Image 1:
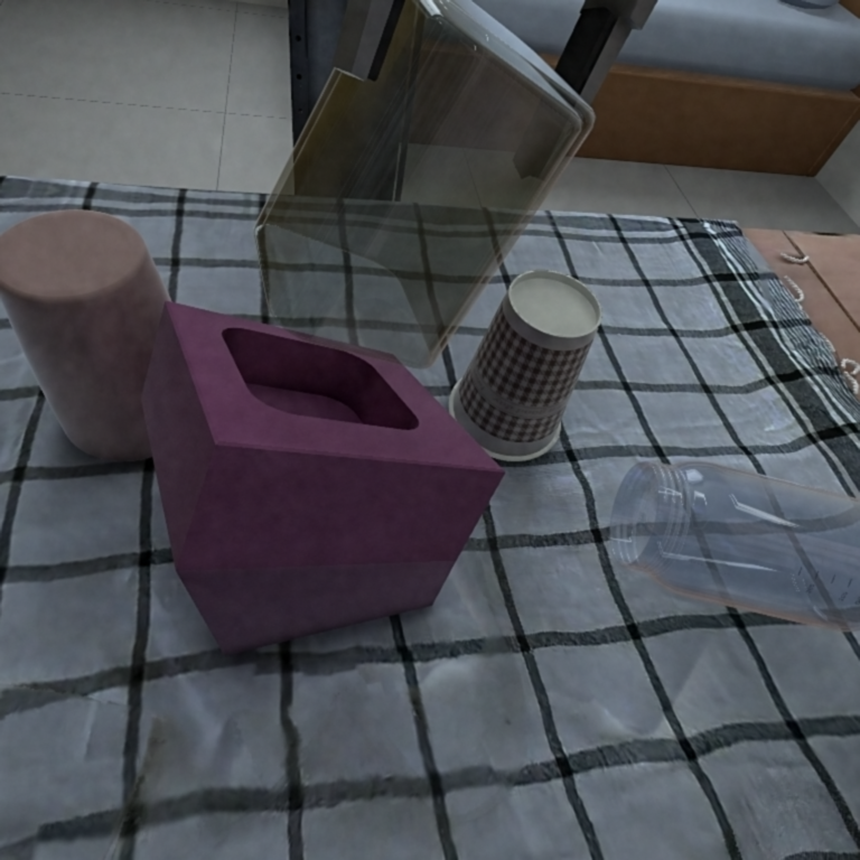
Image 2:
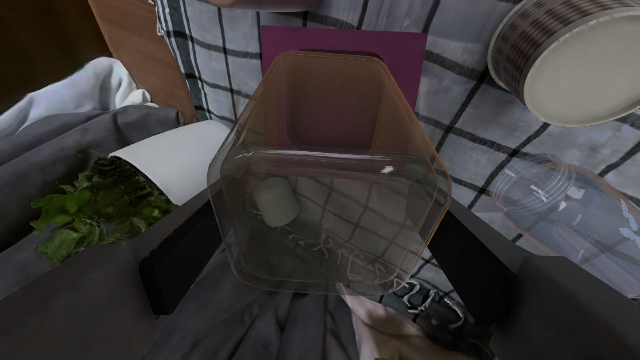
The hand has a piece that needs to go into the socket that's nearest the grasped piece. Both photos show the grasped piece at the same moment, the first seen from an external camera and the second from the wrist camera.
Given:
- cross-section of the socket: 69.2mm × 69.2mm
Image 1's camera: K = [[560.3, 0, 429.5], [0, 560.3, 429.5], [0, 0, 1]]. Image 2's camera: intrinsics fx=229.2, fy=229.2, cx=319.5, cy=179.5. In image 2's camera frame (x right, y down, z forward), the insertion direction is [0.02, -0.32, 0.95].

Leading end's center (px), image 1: (345, 295)
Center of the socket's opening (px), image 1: (321, 376)
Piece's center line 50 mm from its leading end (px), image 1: (418, 172)
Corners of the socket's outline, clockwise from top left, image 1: (215, 321), (363, 355), (431, 433), (257, 409)
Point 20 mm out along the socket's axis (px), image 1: (338, 331)
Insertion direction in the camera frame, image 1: [-0.40, 0.84, 0.37]
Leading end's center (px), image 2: (326, 114)
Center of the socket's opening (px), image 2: (334, 104)
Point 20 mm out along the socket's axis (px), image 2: (335, 104)
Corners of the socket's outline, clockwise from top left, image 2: (286, 47), (389, 52), (376, 153), (286, 149)
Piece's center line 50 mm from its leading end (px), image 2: (325, 161)
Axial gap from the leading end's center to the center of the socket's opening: 35 mm
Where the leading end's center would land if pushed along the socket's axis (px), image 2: (326, 112)
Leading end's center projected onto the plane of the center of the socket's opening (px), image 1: (313, 381)
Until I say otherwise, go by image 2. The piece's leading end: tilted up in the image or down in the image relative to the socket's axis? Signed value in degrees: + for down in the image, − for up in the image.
-19
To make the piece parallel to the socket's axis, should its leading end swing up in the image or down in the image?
Down
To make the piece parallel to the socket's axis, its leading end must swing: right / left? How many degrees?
Left, 1 degree
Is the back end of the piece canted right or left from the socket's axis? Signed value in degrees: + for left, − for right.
1
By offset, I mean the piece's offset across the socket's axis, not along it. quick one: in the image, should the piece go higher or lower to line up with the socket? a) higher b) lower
a
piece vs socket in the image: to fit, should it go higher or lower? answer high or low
high
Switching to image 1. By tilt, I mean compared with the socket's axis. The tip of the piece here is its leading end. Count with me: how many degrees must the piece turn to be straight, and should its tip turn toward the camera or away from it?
17 degrees, toward the camera.
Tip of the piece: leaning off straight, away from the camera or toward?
Away
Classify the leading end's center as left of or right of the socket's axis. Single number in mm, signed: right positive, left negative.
-2
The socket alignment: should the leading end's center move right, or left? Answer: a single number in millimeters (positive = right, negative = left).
2
